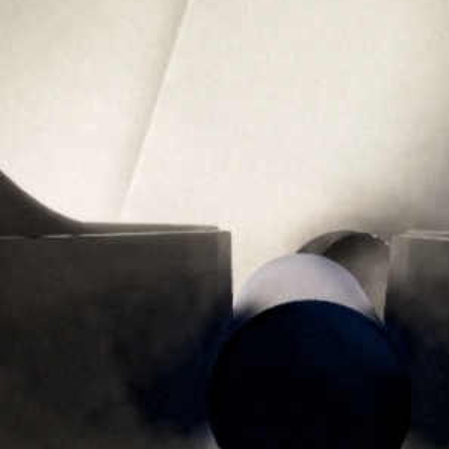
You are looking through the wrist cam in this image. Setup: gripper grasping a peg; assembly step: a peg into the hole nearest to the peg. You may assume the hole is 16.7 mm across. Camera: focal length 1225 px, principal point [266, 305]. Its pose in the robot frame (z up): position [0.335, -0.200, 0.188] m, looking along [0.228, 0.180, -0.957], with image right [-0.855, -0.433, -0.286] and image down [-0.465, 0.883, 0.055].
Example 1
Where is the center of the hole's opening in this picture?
[346, 301]
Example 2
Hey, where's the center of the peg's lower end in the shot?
[301, 321]
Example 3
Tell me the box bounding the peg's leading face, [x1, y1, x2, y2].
[233, 253, 369, 388]
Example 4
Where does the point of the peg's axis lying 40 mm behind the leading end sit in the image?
[307, 382]
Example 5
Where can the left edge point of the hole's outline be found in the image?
[278, 300]
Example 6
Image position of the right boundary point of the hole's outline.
[416, 302]
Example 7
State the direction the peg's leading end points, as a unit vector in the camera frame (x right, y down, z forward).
[0.02, -0.12, 0.99]
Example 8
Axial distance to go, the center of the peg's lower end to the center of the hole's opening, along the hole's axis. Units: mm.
Hard to tell from nearly end-on: about 0 to 11 mm. A side view would help.
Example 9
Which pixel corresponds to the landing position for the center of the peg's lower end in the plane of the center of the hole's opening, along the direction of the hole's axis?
[310, 318]
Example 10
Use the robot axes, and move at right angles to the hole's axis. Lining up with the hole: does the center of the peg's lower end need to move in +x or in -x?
-x
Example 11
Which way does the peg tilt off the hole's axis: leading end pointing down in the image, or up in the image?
Up
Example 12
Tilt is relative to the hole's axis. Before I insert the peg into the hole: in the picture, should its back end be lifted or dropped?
Lifted
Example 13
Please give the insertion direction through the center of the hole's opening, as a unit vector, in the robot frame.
[0.00, 0.00, -1.00]
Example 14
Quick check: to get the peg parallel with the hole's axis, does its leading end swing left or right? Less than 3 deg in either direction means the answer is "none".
Right
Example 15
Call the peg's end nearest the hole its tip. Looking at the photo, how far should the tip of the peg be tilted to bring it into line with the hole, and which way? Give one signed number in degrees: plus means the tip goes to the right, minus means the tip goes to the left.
16°
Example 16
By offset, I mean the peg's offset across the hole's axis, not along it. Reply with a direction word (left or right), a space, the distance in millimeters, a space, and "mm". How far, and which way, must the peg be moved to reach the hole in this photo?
right 4.4 mm
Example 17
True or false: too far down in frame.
True
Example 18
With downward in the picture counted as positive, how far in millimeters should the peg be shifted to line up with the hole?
-2.2 mm
